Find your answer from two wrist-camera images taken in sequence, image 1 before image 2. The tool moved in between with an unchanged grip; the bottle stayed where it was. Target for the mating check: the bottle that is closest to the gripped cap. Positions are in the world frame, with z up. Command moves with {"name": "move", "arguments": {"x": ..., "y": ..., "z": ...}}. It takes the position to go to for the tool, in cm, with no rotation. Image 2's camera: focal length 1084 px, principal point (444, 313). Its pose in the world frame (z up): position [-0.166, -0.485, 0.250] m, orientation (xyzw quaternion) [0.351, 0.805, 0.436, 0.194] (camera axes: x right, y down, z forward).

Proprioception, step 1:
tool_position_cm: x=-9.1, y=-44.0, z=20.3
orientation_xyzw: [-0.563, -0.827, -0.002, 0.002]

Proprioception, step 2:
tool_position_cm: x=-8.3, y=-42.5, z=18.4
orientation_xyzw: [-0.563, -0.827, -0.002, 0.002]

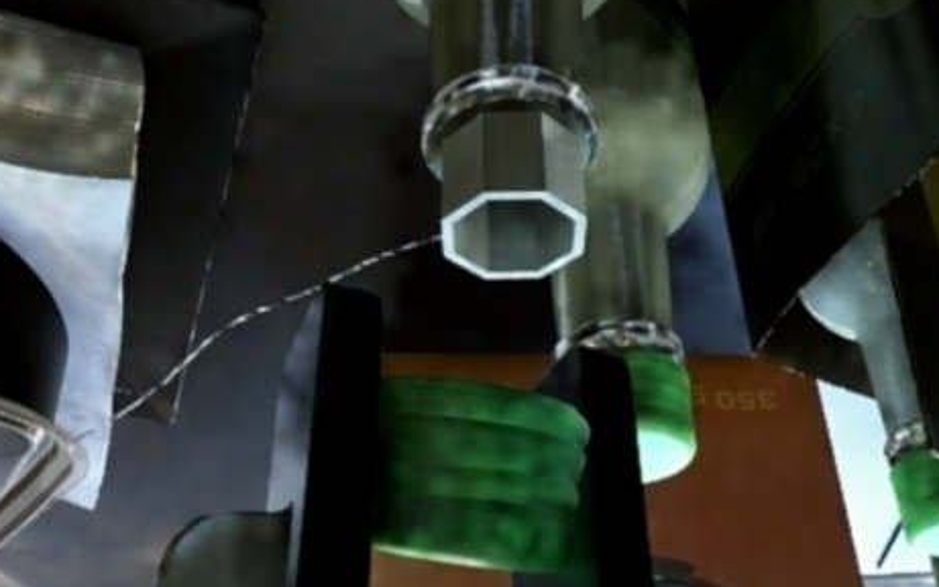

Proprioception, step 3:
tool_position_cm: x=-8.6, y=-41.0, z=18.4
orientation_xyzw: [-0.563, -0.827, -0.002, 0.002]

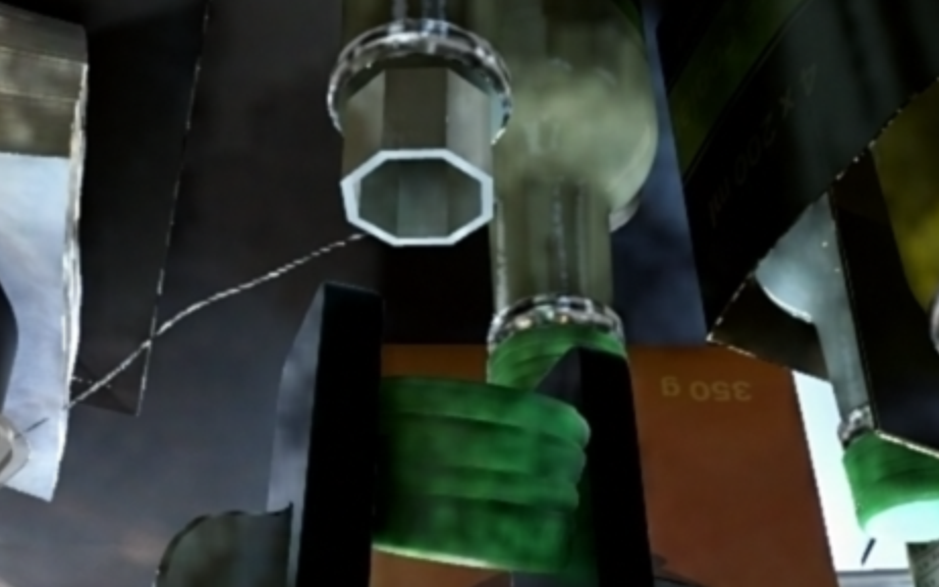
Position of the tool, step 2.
x=-8.3, y=-42.5, z=18.4

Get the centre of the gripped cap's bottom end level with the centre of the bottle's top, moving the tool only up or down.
{"name": "move", "arguments": {"x": -8.6, "y": -41.0, "z": 15.2}}

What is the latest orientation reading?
[-0.563, -0.827, -0.002, 0.002]
